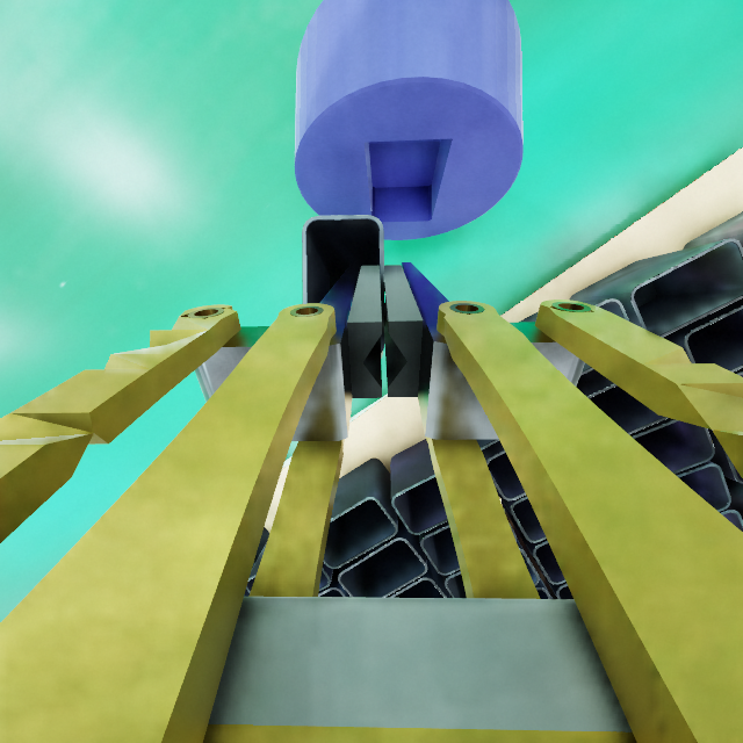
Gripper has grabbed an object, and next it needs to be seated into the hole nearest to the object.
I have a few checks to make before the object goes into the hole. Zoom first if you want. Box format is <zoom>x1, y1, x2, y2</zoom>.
<zoom>170, 0, 580, 410</zoom>
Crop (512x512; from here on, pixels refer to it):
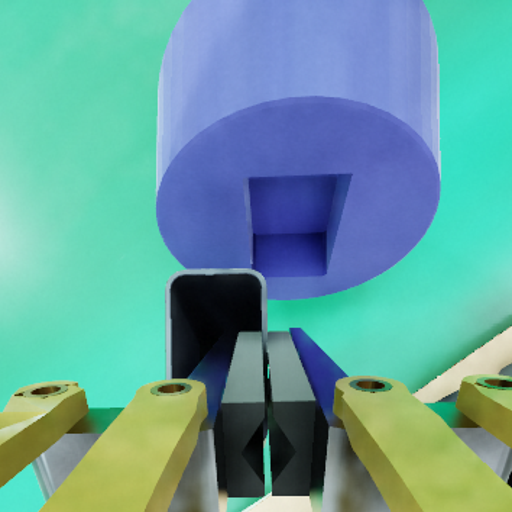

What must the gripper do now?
Twist the object 2 degrees anticlockwise, as seen from its rear end. Move the object 25 mm to the right. Then push it straight in.

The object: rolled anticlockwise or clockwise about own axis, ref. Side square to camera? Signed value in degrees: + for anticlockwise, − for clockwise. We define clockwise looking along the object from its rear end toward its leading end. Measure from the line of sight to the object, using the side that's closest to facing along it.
+5

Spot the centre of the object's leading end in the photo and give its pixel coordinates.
(224, 307)

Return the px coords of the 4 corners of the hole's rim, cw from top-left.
(242, 177), (352, 173), (326, 276), (252, 277)

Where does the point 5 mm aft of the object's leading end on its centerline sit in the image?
(224, 320)

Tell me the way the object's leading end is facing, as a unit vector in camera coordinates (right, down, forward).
[-0.01, -1.00, 0.02]

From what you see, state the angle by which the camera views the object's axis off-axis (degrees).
66 degrees

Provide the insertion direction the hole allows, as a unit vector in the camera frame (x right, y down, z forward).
[0.01, -1.00, 0.05]

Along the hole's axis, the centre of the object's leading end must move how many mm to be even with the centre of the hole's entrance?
27 mm

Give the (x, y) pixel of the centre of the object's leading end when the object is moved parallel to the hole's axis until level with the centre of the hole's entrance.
(225, 235)

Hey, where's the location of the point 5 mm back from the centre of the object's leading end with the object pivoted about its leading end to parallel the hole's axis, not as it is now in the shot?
(224, 320)
